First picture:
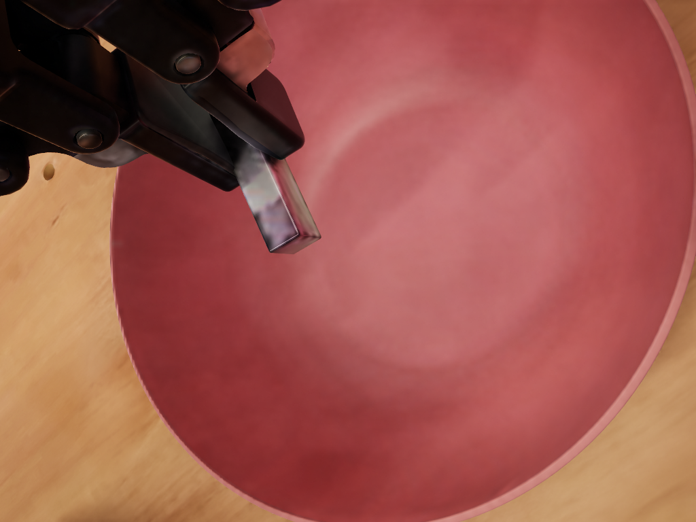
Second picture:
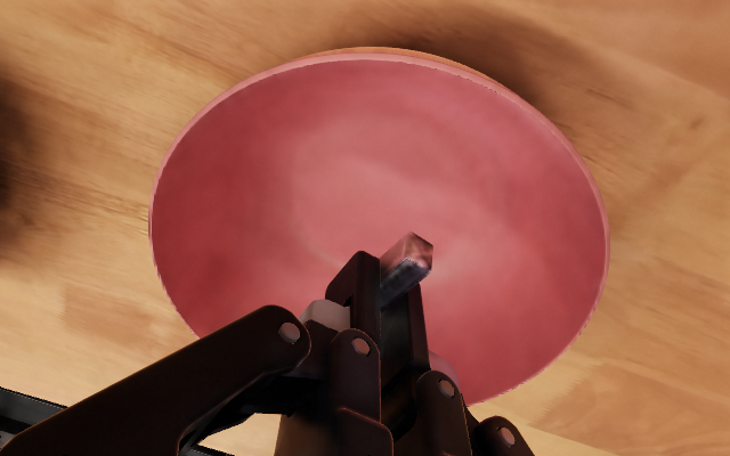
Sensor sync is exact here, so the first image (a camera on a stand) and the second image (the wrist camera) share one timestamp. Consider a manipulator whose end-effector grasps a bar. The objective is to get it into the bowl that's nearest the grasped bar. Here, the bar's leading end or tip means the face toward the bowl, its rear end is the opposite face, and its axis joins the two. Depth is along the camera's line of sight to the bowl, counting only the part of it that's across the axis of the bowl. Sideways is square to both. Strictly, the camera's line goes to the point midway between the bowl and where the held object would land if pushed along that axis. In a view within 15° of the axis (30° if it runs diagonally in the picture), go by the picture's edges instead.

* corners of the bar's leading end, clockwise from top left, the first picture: x=206, y=63, x=232, y=43, x=323, y=237, x=293, y=255

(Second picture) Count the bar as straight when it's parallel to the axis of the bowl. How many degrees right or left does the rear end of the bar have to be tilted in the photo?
3° right.

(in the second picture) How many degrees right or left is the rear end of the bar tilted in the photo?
3° left.
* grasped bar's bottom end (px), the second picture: x=369, y=283
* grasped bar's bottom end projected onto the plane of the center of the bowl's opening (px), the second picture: x=373, y=251
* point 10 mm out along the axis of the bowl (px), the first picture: x=317, y=184
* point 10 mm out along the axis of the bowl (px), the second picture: x=366, y=301
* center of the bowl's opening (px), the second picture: x=368, y=282
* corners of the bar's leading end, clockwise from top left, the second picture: x=316, y=314, x=409, y=229, x=434, y=244, x=337, y=325
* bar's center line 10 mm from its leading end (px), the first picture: x=240, y=139
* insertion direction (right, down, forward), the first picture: [0.47, 0.13, 0.87]

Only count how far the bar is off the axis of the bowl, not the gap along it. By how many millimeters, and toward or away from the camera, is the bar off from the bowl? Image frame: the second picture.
15.3 mm toward the camera.

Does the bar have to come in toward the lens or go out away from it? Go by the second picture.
out
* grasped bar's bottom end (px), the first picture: x=262, y=146
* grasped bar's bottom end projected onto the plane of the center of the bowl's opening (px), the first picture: x=299, y=164
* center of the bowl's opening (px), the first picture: x=337, y=193

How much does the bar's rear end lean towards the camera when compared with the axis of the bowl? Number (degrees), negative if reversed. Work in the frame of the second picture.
-8

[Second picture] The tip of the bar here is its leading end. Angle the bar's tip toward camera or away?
away
